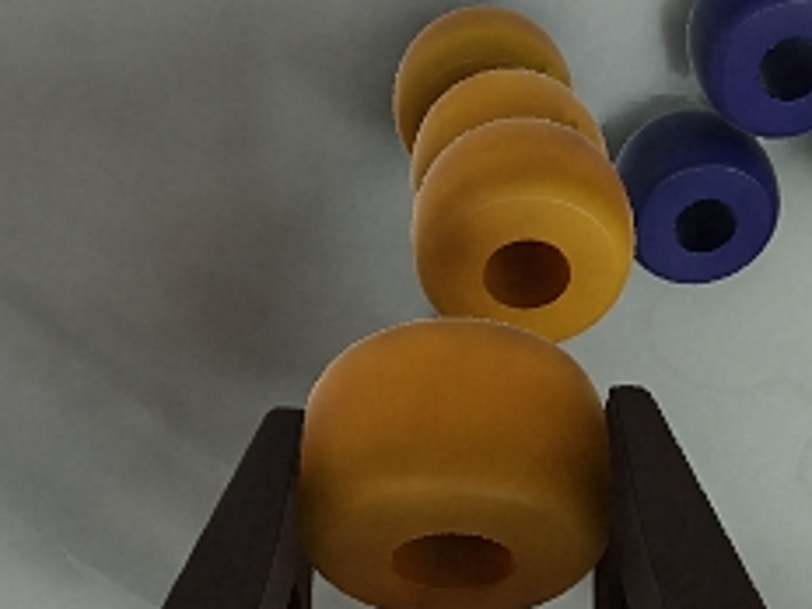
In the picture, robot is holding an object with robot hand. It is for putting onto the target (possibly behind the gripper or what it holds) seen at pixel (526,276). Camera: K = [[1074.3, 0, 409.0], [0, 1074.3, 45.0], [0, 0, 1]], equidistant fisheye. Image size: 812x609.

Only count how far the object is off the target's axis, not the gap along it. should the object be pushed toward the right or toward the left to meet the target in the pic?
toward the right
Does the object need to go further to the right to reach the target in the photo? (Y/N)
Y
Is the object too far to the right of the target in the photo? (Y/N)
N
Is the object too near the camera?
Yes
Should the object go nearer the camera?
No
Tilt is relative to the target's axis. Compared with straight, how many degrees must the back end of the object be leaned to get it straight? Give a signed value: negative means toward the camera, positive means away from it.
-9.8°
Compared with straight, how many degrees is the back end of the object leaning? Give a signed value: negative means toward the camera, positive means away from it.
+9.8°
